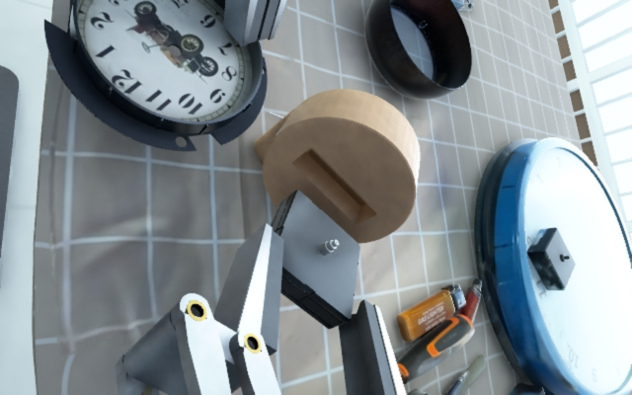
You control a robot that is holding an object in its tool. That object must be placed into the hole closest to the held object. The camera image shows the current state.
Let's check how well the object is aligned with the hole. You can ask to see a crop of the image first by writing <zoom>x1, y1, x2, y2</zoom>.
<zoom>190, 120, 460, 390</zoom>
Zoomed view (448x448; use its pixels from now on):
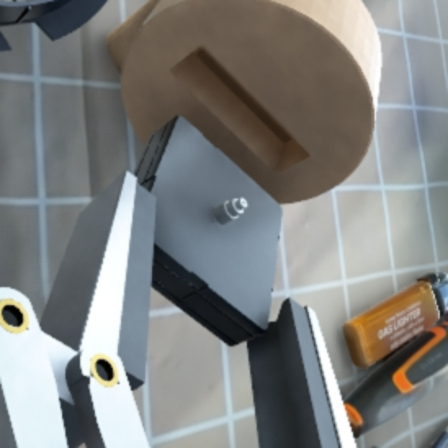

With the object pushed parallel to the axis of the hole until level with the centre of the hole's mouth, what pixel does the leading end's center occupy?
x=228, y=145

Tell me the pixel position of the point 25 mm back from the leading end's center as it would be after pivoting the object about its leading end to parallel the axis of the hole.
x=200, y=220

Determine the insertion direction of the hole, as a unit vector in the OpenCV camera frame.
[0.27, -0.62, 0.74]

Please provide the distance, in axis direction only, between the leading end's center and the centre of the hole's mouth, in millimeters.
14

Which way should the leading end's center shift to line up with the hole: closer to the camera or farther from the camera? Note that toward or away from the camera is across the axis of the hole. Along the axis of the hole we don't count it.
closer

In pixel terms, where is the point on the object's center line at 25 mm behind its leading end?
x=206, y=219

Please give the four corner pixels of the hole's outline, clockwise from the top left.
x=168, y=70, x=201, y=44, x=311, y=155, x=275, y=174

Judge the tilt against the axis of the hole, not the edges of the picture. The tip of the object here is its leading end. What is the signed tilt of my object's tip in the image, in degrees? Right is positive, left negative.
-4°

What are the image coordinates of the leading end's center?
x=219, y=170

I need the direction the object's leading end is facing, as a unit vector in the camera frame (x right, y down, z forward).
[0.19, -0.60, 0.78]

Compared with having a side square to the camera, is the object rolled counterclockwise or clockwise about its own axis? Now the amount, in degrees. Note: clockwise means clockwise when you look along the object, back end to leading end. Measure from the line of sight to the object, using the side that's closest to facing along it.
34° clockwise

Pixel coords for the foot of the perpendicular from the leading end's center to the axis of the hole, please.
x=231, y=138

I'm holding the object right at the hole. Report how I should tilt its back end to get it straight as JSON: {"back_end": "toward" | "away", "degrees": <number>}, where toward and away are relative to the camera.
{"back_end": "away", "degrees": 4}
